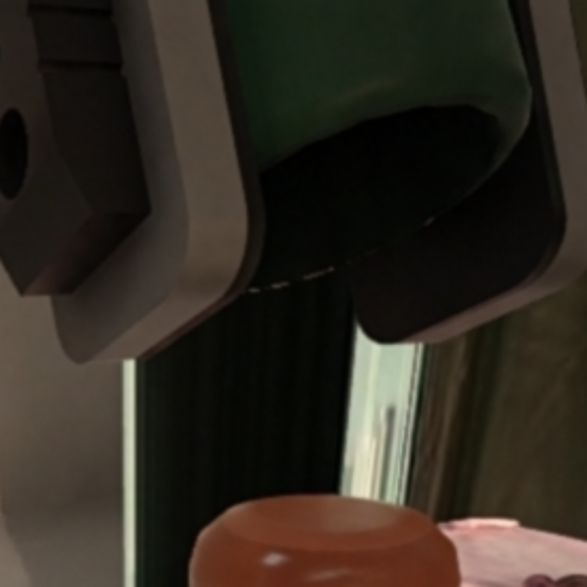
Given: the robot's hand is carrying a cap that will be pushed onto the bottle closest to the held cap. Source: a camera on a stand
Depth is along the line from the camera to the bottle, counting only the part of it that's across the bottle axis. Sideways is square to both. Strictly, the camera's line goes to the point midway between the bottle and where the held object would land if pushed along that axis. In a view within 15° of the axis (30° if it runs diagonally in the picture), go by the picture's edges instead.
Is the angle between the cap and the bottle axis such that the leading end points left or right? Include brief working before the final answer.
Leading end at (330, 217)
10 mm back along its center line: (304, 112)
If it were straight, that would be at (341, 85)
The difference has a component of 37.0 px left
At about 12.61 px/mm, that's 37.0 / 12.61 = 2.9 mm
Its tail end leans asin(2.9 / 10) = 17° that way, so its leading end points right
Answer: Right
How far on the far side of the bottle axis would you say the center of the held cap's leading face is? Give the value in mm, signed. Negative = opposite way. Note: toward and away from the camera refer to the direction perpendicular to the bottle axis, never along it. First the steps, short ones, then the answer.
Leading end at (330, 217), bottle at (323, 512)
Gap along the axis ≈ 27.4 mm
Pushed straight on, it lands at (306, 516)
Its miss has a component of 4.7 px closer to the camera
Scale that way ≈ 2.72 px/mm
Offset = 4.7 / 2.72 = 1.7 mm
Answer: -1.7
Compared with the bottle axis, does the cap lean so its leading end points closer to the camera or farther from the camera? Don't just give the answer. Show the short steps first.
If it were straight, the cap would be seen about 92° from end-on
It's seen about 113° from end-on
Its tail end leans 113 - 92 = 21° farther from the camera, so its leading end points closer to the camera
Answer: Closer
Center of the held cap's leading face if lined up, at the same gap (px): (349, 216)
